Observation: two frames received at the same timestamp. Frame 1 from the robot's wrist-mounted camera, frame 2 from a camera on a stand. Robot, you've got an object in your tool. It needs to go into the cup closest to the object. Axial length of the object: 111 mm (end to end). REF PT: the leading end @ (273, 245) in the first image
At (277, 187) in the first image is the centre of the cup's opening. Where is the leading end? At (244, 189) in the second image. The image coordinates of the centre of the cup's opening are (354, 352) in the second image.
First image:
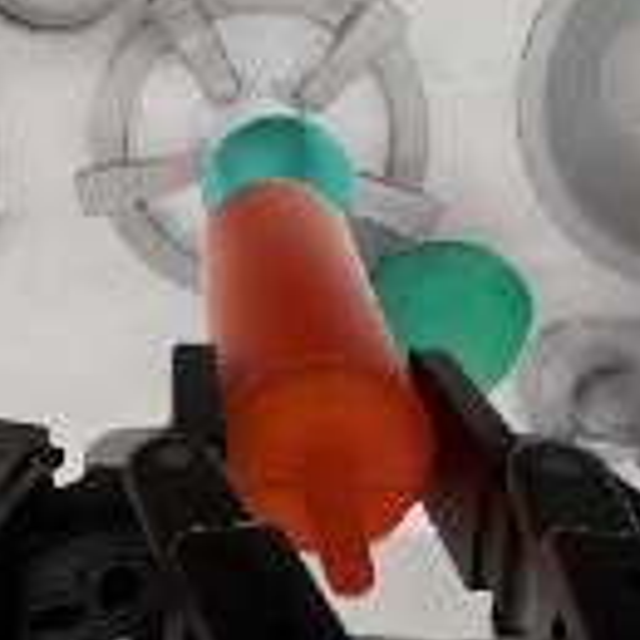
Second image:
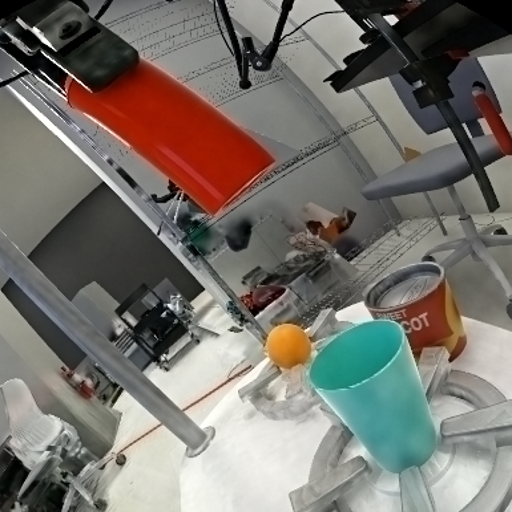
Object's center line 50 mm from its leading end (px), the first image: (297, 348)
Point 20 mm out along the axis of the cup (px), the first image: (284, 203)
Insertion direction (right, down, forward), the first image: [0.02, -0.24, 0.97]
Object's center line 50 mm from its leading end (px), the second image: (155, 114)
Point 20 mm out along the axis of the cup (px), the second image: (331, 316)
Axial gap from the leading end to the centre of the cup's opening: 82.1 mm
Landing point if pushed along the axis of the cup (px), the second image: (353, 339)
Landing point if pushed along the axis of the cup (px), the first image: (247, 170)
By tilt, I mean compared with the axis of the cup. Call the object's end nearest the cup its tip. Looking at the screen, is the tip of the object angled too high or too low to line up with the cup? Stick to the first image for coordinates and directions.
Too high
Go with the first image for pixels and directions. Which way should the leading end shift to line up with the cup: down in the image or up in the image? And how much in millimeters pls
Down, 5.4 mm
